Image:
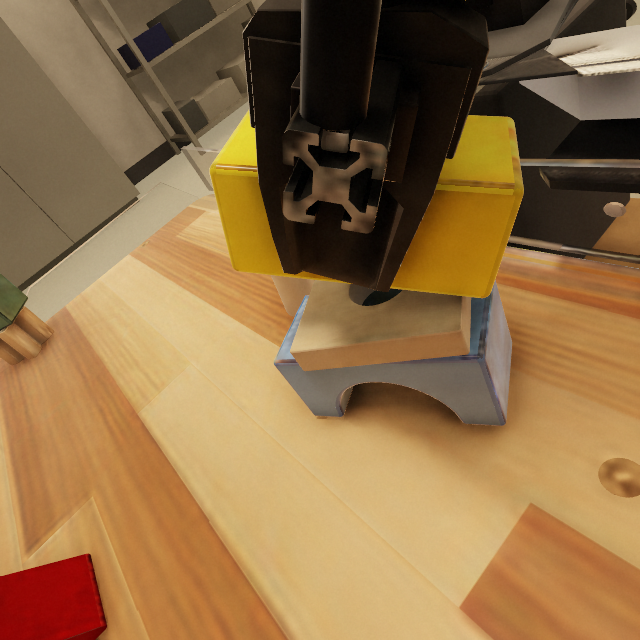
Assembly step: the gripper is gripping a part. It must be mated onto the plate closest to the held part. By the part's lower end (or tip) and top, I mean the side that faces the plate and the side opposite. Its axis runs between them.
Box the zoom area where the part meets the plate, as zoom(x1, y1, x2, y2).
zoom(80, 100, 470, 490)
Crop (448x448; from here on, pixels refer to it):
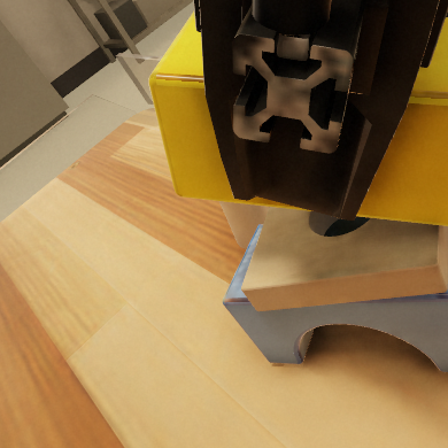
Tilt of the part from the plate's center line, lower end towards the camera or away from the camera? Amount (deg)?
away, 12 degrees
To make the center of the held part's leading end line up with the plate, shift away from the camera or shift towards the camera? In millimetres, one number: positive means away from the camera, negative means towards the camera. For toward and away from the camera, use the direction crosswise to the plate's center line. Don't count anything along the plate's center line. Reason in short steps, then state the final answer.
Lower end at (324, 170), plate at (344, 209)
Gap along the axis ≈ 12.5 mm
Pushed straight on, it lands at (344, 211)
Its miss has a component of 2.0 px towards the camera
Scale that way ≈ 2.51 px/mm
Offset = 2.0 / 2.51 = 0.8 mm
Answer: 0.8
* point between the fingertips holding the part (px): (312, 139)
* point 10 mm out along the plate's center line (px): (328, 177)
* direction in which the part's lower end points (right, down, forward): [0.05, 0.65, 0.76]
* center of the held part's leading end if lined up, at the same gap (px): (324, 168)
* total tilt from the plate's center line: 24 degrees
